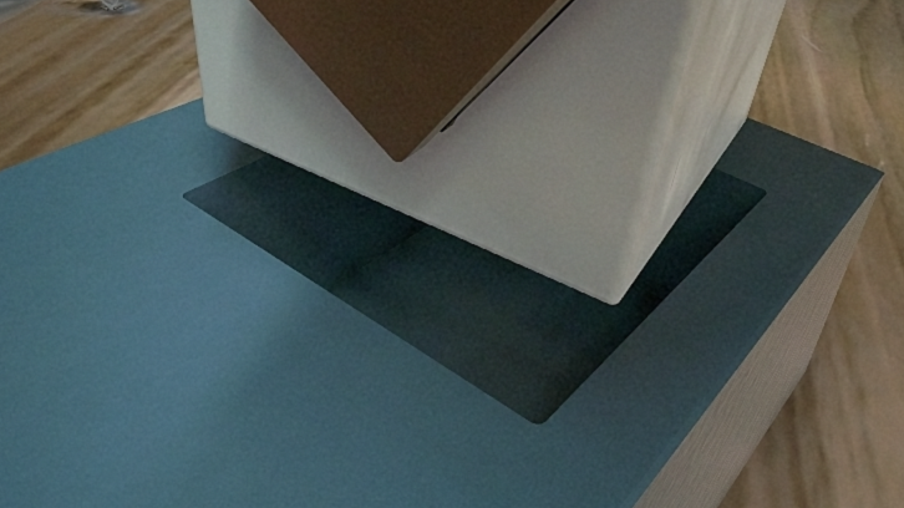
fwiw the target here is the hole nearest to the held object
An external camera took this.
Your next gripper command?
Tilt the held object's tail end 4° left, pivoting on its lower end. Roll it 10° clockwise, as seen from its tail end. Shift the held object 1 mm left and 5 mm closer to the camera. Then push it straight in.
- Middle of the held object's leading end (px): (510,125)
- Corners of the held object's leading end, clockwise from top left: (202,127), (446,14), (745,123), (615,311)
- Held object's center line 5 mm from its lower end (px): (514,92)
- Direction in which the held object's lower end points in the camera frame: [-0.19, 0.79, 0.58]
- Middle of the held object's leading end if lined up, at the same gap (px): (498,143)
